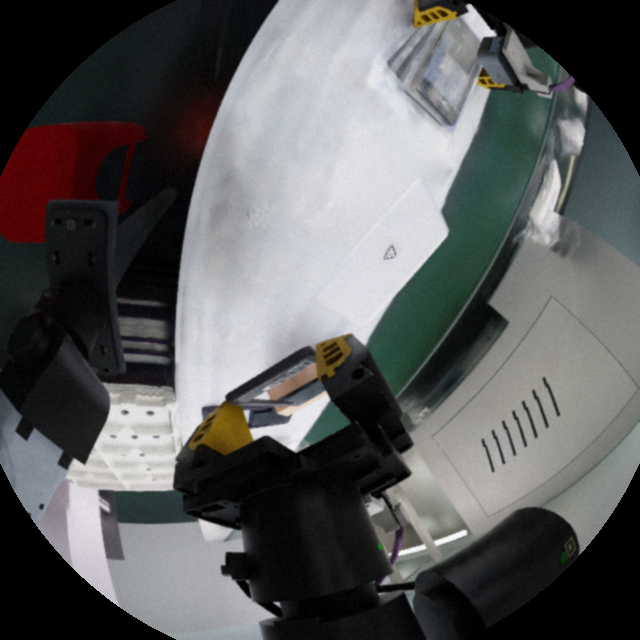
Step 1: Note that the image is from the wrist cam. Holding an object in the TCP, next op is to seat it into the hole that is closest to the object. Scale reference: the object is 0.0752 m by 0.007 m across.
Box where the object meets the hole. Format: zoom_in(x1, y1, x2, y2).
zoom_in(230, 290, 410, 470)
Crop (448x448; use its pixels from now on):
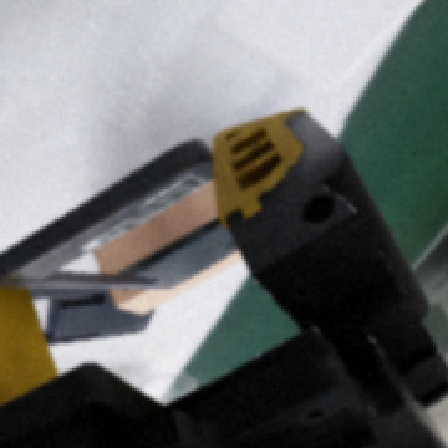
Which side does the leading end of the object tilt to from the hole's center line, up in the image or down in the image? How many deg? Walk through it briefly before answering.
Leading end at (228, 249)
50 mm back along its center line: (201, 243)
If it were straight, that would be at (206, 228)
The difference has a component of 14.8 px down in the image
At about 2.2 px/mm, that's 14.8 / 2.2 = 6.7 mm
Its tail end leans asin(6.7 / 50) = 8° that way, so its leading end points up in the image
Answer: Up, 8 deg
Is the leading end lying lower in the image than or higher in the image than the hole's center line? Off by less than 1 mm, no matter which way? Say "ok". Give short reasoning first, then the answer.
Leading end at (228, 249), hole at (191, 243)
Gap along the axis ≈ 5.9 mm
Pushed straight in, it lands at (230, 251)
Its miss has a component of 9.8 px down in the image
Scale that way ≈ 1.83 px/mm
Offset = 9.8 / 1.83 = 5.4 mm
Answer: Lower
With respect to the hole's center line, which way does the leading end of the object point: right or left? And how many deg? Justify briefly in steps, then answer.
Leading end at (228, 249)
50 mm back along its center line: (201, 243)
If it were straight, that would be at (206, 228)
The difference has a component of 5.3 px left
At about 2.22 px/mm, that's 5.3 / 2.22 = 2.4 mm
Its tail end leans asin(2.4 / 50) = 3° that way, so its leading end points right
Answer: Right, 3 deg
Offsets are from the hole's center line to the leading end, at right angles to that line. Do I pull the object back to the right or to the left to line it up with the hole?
left
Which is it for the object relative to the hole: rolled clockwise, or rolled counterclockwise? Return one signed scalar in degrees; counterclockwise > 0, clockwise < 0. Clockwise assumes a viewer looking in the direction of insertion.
-1
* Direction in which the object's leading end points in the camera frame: [0.25, 0.33, 0.91]
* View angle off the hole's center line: 19 deg
